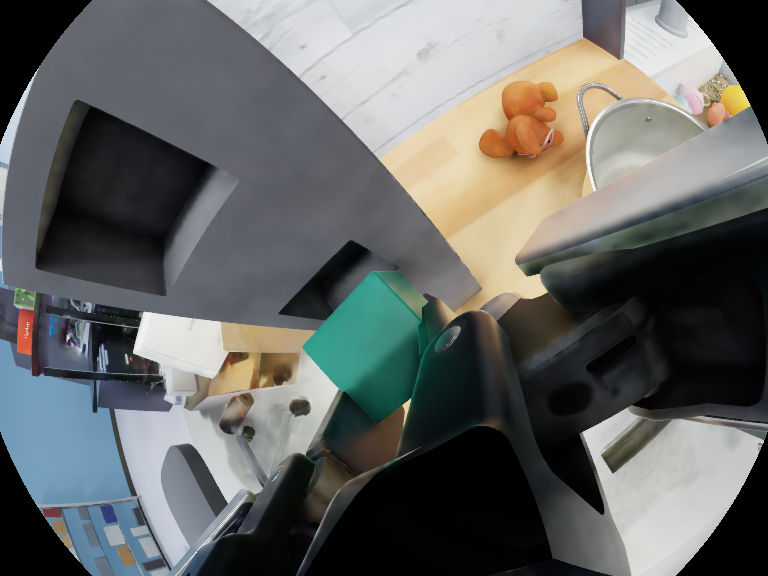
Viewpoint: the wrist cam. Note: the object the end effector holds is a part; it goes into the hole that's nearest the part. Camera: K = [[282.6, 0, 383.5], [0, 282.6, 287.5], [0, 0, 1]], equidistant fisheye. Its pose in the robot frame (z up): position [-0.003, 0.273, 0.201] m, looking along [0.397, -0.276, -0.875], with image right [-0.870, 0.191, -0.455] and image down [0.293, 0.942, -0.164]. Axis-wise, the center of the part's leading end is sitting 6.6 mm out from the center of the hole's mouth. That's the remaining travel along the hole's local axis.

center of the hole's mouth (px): (343,288)
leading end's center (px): (353,304)
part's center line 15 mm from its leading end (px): (388,341)
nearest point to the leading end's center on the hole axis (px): (353,305)
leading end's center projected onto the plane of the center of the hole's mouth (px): (343,288)
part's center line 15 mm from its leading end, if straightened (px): (379,346)
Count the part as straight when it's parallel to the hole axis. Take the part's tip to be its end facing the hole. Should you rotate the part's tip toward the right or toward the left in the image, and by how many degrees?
Toward the right, 11°
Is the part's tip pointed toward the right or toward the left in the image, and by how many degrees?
Toward the left, 11°
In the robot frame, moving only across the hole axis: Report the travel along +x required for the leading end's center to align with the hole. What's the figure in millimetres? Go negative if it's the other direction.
0.3
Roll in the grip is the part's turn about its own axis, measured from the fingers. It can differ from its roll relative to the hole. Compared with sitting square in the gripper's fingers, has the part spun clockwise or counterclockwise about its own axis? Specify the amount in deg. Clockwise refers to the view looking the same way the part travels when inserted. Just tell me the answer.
1° clockwise
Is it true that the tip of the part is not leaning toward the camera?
No
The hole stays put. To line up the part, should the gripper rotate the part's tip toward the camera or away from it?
Rotate the tip 15° away from the camera.
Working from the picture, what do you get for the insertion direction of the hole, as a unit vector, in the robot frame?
[0.39, -0.92, 0.00]
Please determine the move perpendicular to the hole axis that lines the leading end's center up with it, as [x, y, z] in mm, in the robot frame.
[0.3, 0.1, -0.1]
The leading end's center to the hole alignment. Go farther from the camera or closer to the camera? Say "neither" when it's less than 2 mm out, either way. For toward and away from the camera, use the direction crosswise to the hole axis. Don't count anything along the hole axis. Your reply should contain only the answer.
neither
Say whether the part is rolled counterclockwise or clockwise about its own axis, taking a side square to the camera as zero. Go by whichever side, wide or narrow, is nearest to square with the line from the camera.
counterclockwise
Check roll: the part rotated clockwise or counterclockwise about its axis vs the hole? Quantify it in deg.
1° clockwise
